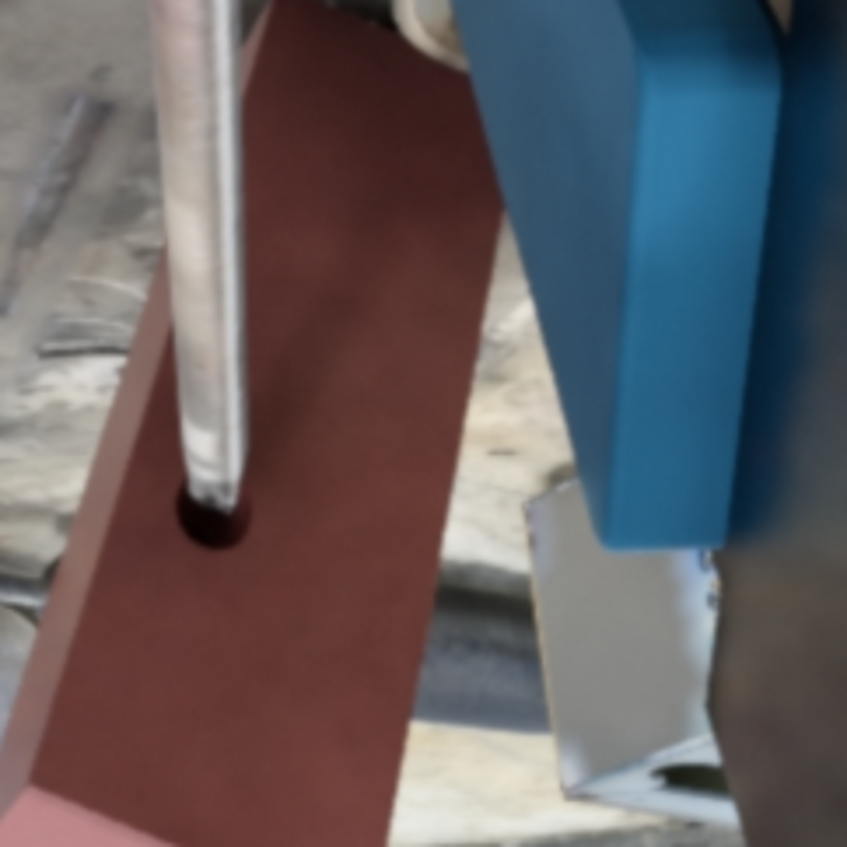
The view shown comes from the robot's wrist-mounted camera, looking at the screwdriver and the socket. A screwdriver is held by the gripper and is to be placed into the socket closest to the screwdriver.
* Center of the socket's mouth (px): [214, 508]
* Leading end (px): [218, 501]
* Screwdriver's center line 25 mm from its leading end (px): [213, 384]
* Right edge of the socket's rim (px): [253, 512]
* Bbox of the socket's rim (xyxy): [175, 467, 252, 550]
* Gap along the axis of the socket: 2.3 mm
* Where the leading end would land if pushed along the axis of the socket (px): [211, 511]
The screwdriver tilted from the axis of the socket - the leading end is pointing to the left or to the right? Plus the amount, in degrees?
17° right
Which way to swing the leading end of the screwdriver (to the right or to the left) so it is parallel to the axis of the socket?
Left
